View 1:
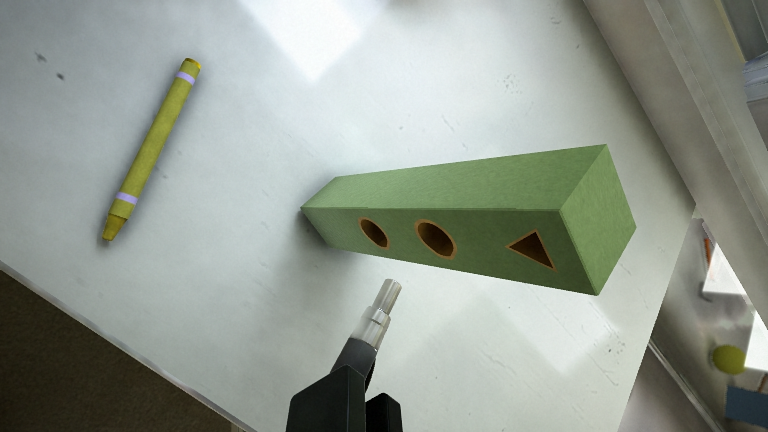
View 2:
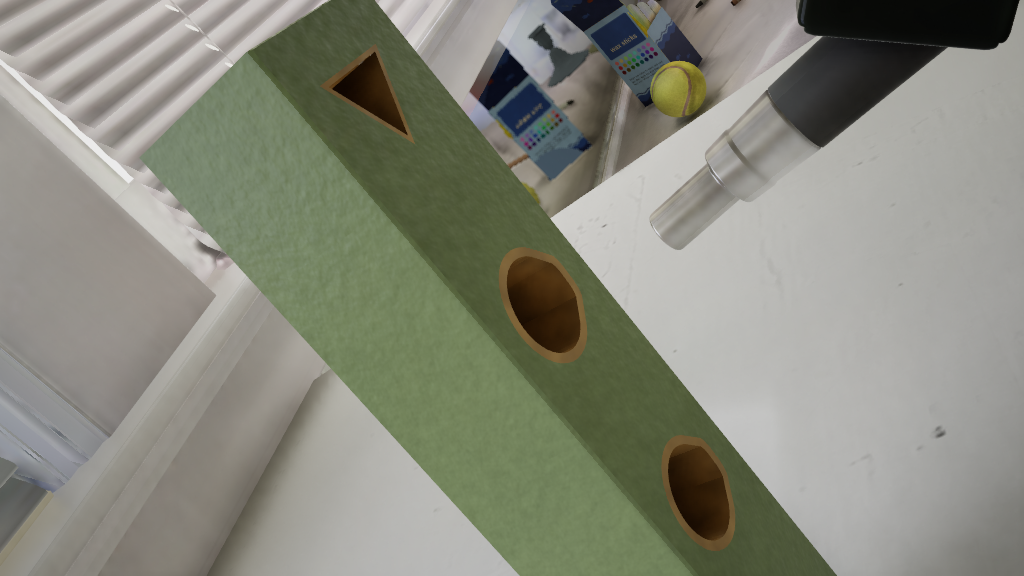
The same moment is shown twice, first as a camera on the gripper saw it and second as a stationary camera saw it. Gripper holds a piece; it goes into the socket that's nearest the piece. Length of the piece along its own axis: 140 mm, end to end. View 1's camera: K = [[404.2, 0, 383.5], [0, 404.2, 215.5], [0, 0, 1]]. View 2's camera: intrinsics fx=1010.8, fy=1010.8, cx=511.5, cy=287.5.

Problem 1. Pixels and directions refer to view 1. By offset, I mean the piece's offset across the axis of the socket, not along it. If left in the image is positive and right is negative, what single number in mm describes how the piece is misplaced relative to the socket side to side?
+0.9 mm

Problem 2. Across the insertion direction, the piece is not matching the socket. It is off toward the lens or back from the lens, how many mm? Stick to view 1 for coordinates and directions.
Toward the lens, 2.0 mm.

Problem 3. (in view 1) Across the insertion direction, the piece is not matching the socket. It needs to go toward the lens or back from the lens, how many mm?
Back from the lens, 2.0 mm.

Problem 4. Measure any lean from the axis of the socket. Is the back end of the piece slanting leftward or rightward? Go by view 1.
It slants rightward.

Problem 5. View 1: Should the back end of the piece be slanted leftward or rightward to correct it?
It should be slanted leftward.
